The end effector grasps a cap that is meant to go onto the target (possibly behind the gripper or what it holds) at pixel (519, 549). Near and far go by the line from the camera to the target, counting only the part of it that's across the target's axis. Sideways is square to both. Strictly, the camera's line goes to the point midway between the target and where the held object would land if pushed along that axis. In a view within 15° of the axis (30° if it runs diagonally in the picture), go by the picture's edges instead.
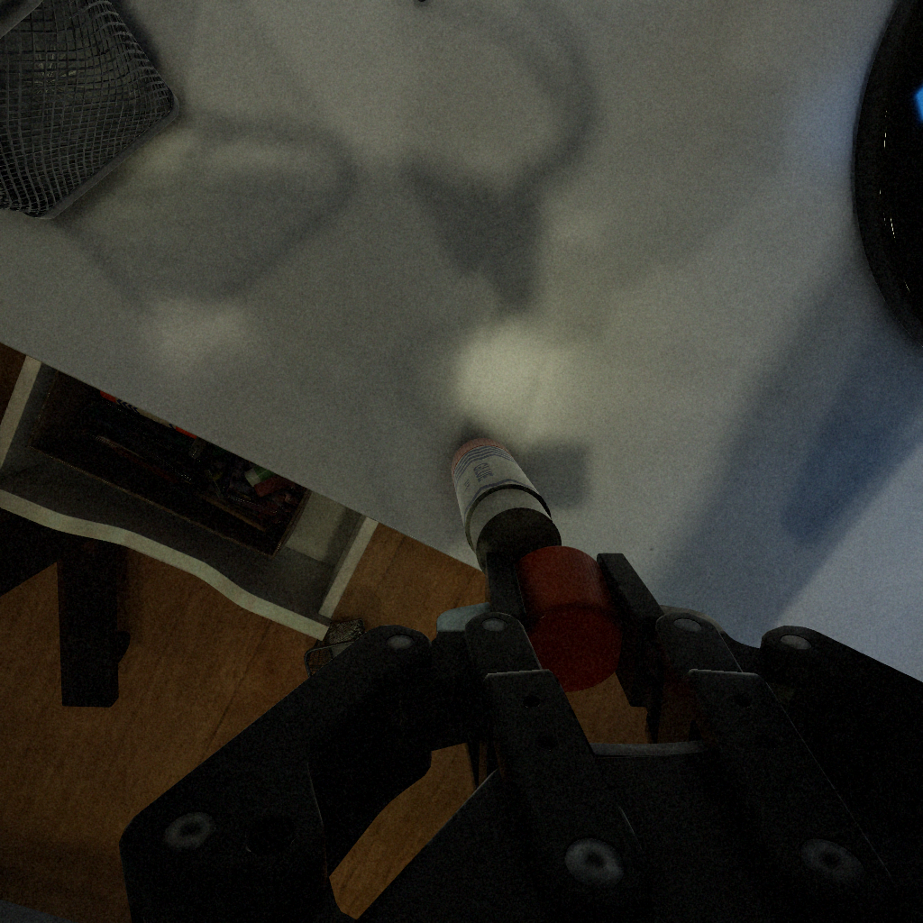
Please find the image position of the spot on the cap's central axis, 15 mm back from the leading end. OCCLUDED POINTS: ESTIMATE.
(564, 624)
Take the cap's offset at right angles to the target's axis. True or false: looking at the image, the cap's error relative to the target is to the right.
True
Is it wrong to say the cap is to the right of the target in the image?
No
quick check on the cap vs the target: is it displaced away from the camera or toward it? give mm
away from the camera, 12.6 mm
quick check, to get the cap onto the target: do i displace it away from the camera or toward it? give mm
toward the camera, 12.6 mm
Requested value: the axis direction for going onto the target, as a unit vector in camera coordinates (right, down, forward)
[-0.07, -0.21, 0.97]
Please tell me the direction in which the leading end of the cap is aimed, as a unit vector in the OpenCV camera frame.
[-0.02, -0.41, 0.91]
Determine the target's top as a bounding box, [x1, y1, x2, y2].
[476, 507, 562, 589]
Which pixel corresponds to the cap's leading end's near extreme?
(534, 550)
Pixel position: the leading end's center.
(554, 588)
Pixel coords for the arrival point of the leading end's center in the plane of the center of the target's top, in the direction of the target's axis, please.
(550, 581)
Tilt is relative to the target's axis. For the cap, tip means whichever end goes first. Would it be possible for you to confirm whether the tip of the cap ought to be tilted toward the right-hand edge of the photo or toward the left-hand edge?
It ought to be tilted toward the left-hand edge.
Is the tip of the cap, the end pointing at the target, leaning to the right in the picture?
Yes
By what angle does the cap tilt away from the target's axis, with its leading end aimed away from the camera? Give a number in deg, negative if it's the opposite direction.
-9.5
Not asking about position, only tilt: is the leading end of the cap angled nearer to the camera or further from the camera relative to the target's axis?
nearer
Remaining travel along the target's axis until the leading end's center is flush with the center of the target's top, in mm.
4.6 mm
